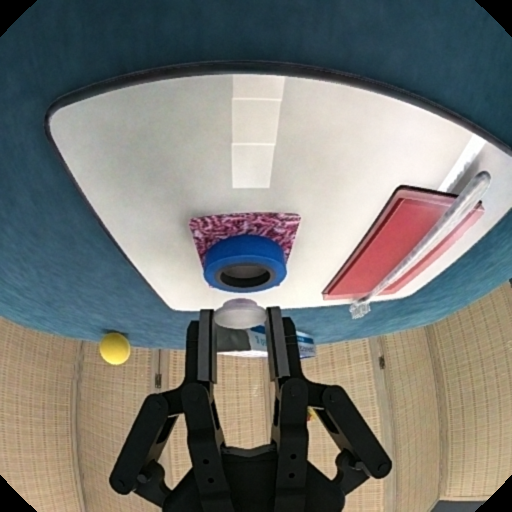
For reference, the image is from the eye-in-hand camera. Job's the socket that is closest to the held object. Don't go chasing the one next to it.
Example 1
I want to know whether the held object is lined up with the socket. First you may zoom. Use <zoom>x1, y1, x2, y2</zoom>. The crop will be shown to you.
<zoom>180, 230, 290, 340</zoom>
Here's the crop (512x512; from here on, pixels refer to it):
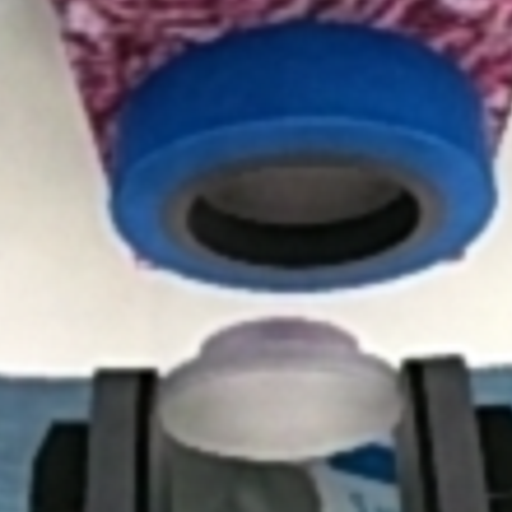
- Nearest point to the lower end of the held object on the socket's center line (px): (308, 360)
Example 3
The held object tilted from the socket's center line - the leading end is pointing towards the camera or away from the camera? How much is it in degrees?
Away, 6 deg
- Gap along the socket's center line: 18.8 mm
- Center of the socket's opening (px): (303, 222)
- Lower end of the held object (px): (279, 353)
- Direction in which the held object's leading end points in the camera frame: [-0.07, -0.80, 0.60]
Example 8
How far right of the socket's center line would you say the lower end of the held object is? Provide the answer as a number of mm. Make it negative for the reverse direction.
-3.5
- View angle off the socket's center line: 64 deg
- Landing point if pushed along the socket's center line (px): (275, 212)
